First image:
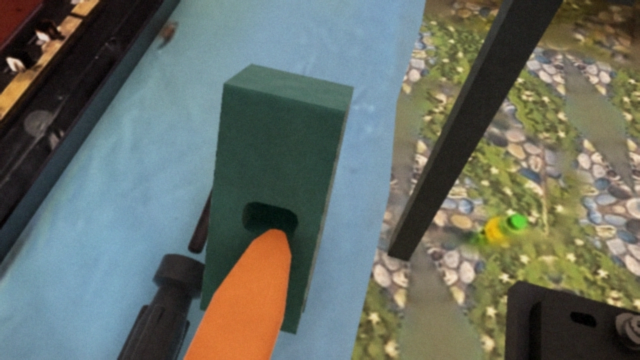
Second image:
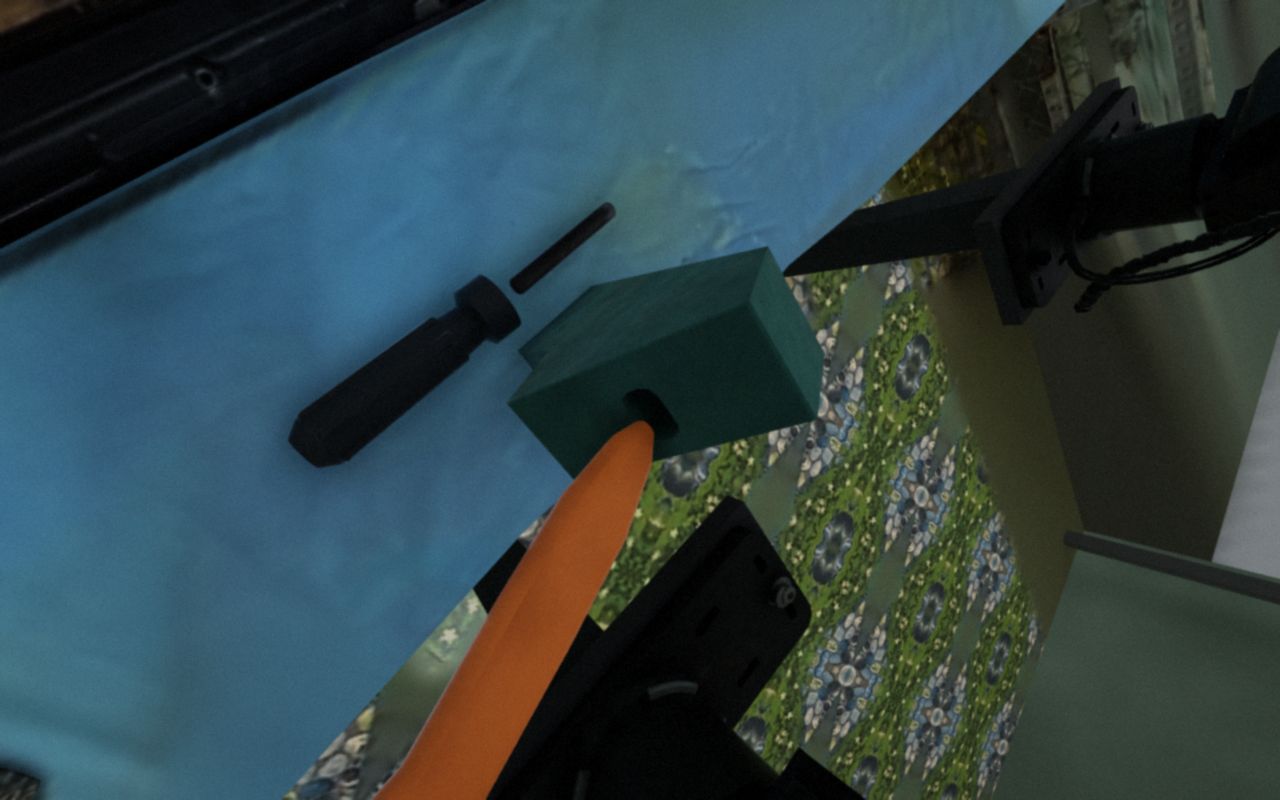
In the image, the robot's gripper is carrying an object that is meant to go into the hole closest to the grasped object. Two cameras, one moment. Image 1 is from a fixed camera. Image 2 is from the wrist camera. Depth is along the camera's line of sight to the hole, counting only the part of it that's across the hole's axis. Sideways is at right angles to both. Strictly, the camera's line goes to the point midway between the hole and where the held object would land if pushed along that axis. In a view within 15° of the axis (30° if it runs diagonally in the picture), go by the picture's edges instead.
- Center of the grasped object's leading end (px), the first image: x=276, y=236
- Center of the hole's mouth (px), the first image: x=269, y=221
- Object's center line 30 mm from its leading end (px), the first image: x=246, y=313
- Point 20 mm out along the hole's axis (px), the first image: x=250, y=260
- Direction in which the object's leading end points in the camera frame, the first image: [0.16, -0.49, 0.86]
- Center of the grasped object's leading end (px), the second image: x=643, y=429
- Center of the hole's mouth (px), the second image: x=650, y=415
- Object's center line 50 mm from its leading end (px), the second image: x=541, y=609
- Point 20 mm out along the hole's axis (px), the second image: x=623, y=473
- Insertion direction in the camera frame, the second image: [0.32, -0.62, 0.72]
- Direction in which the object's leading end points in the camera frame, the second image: [0.39, -0.64, 0.66]
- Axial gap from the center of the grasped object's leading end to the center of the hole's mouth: 1 mm
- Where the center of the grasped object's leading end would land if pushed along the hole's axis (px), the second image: x=644, y=427
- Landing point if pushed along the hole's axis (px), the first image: x=277, y=235

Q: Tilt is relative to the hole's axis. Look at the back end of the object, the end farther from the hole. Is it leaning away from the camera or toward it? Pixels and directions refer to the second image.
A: Away

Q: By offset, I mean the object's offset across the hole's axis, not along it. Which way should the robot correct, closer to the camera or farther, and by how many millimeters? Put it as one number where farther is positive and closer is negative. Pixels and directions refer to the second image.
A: -5 mm

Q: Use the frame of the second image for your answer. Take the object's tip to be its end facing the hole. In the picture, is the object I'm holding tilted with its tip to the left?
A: No

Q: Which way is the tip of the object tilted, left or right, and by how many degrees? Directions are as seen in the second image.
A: Right, 3 degrees

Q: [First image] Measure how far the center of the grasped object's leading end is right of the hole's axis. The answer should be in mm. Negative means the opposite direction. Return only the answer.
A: 4
